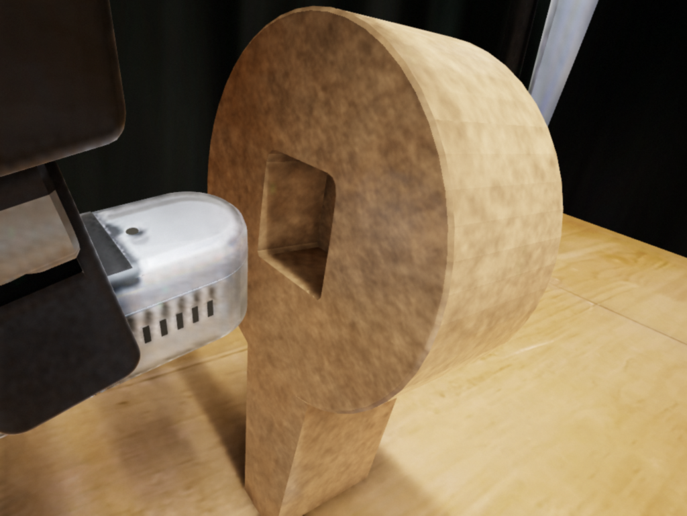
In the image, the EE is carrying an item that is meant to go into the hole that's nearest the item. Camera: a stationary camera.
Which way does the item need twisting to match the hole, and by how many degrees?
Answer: Counterclockwise, 9.9°
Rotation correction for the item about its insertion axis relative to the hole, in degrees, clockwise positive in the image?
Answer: -9.9
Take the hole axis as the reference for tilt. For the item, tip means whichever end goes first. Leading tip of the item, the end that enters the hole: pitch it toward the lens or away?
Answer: Away
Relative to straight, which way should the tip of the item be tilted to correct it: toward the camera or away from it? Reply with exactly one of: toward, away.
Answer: away
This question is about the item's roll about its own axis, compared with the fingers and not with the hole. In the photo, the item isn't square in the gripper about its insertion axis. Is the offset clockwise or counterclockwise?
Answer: Clockwise
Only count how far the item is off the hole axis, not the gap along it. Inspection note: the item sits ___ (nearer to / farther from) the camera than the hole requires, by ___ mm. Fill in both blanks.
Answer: Farther from, 2.0 mm
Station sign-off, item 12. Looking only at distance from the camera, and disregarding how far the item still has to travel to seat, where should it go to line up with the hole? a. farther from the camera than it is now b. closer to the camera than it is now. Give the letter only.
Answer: b
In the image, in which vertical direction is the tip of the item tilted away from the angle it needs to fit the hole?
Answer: Up
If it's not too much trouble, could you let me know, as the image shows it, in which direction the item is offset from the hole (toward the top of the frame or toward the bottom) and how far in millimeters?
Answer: Toward the bottom of the frame, 4.9 mm
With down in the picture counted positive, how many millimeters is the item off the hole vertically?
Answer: 4.9 mm
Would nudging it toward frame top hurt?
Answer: No
